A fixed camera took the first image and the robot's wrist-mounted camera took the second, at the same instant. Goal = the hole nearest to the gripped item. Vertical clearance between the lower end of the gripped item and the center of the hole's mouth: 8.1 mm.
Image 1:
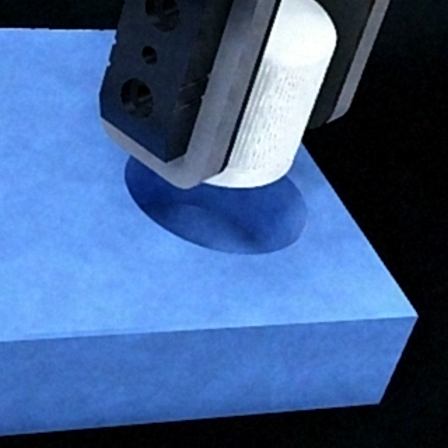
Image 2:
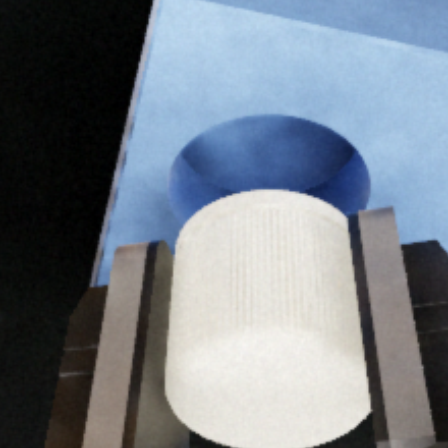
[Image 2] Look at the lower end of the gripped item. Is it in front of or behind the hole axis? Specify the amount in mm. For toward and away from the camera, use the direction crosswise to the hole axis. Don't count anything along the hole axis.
6 mm behind
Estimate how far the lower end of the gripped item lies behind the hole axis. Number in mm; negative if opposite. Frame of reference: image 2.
6
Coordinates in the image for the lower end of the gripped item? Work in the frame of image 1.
(210, 134)
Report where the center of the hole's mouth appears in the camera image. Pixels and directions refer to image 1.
(217, 193)
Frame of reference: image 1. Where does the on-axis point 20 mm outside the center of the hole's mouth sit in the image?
(250, 97)
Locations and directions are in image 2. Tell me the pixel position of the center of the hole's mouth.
(268, 191)
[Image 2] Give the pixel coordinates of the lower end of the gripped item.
(268, 255)
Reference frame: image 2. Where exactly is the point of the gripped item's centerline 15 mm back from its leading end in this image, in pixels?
(270, 335)
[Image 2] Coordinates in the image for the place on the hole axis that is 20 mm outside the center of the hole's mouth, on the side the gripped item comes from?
(270, 292)
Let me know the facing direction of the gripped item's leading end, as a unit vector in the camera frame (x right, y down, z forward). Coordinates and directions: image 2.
[0.02, -0.63, 0.77]
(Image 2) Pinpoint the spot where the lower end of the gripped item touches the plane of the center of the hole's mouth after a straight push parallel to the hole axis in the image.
(267, 217)
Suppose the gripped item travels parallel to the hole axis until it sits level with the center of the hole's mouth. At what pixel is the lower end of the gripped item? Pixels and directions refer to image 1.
(197, 172)
